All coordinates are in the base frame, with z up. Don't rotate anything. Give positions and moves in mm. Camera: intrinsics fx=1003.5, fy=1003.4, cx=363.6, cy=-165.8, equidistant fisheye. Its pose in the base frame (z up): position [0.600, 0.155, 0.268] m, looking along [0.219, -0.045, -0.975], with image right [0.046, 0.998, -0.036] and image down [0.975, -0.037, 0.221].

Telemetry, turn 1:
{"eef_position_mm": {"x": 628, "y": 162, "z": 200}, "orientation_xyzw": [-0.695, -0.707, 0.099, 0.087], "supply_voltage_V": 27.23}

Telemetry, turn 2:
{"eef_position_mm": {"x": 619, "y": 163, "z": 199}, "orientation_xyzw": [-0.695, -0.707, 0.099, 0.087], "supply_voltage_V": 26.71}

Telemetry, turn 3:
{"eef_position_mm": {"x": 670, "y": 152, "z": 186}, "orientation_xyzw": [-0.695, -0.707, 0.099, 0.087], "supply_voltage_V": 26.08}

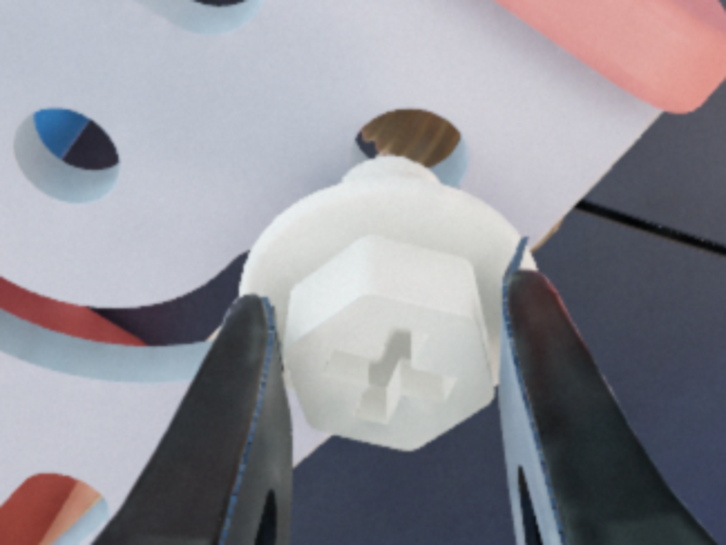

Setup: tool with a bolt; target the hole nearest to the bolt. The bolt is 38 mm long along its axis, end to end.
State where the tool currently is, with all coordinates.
{"x": 670, "y": 152, "z": 186}
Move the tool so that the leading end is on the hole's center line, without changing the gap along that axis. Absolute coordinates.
{"x": 666, "y": 155, "z": 186}
